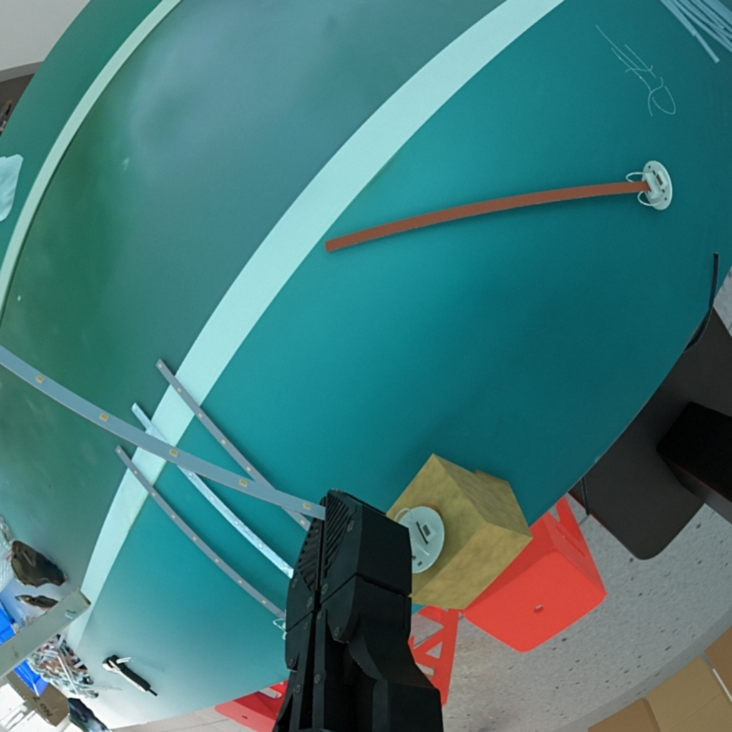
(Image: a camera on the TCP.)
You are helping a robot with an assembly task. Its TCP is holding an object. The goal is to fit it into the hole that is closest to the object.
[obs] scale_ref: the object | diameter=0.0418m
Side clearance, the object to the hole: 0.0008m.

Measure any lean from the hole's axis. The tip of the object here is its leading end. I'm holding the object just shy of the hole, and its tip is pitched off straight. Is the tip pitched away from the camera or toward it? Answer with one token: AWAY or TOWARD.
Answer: AWAY

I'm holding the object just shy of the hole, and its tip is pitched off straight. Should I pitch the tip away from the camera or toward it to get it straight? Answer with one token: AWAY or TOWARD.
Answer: TOWARD

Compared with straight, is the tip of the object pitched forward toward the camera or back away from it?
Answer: The tip is pitched back away from the camera.

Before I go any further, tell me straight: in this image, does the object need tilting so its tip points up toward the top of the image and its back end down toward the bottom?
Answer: No

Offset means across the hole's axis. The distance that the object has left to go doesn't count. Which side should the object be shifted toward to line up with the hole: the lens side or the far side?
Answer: the far side

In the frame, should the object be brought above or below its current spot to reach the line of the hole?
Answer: Above

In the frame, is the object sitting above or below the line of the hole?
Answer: Below

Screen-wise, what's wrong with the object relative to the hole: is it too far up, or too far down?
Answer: It's too far down on the screen.
